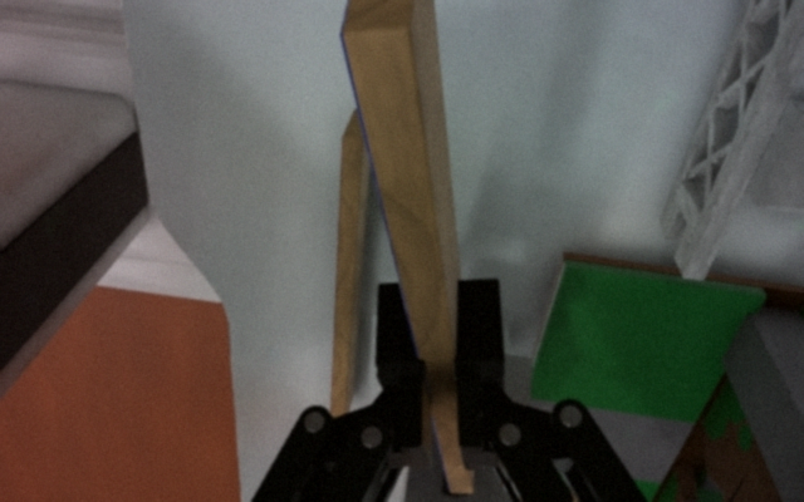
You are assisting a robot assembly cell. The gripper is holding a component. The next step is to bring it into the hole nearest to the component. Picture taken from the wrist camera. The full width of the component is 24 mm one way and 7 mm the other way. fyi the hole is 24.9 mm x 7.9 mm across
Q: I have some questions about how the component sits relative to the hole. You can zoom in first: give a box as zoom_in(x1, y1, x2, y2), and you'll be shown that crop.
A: zoom_in(370, 242, 630, 502)
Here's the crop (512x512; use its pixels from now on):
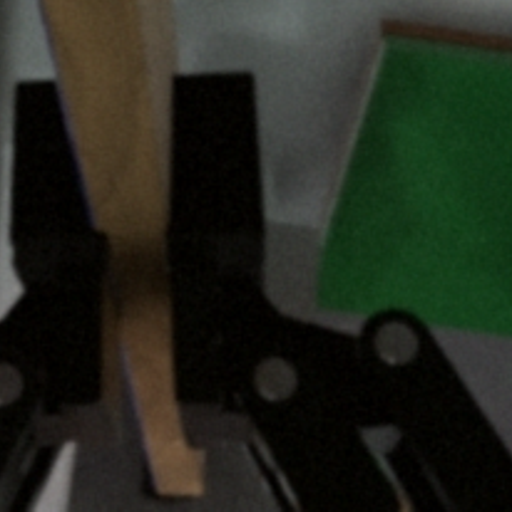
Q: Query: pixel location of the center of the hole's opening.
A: (174, 416)
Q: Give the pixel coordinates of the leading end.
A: (181, 412)
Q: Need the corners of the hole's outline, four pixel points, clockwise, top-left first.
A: (158, 332), (207, 339), (191, 505), (139, 497)
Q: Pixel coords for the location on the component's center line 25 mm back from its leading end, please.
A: (171, 348)
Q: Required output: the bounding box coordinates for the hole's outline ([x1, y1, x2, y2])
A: [139, 332, 207, 505]
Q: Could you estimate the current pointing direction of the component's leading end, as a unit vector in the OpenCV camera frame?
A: [0.13, 0.59, 0.80]
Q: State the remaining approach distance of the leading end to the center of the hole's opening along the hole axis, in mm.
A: Unclear from nearly end-on: about 0 to 21 mm. A look from the side would help.
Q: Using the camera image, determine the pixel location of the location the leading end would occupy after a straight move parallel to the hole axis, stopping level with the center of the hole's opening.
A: (174, 417)
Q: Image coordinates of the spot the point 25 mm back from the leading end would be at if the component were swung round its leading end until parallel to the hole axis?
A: (203, 396)
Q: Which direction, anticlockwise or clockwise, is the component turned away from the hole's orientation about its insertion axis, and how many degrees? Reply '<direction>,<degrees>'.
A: anticlockwise,5
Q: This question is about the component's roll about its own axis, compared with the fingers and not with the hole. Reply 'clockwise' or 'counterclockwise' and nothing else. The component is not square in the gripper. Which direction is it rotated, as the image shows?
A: clockwise
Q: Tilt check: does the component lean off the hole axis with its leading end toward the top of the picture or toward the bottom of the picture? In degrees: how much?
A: down, 14°
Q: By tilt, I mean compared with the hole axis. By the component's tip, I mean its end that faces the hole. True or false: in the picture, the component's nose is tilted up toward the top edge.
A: False
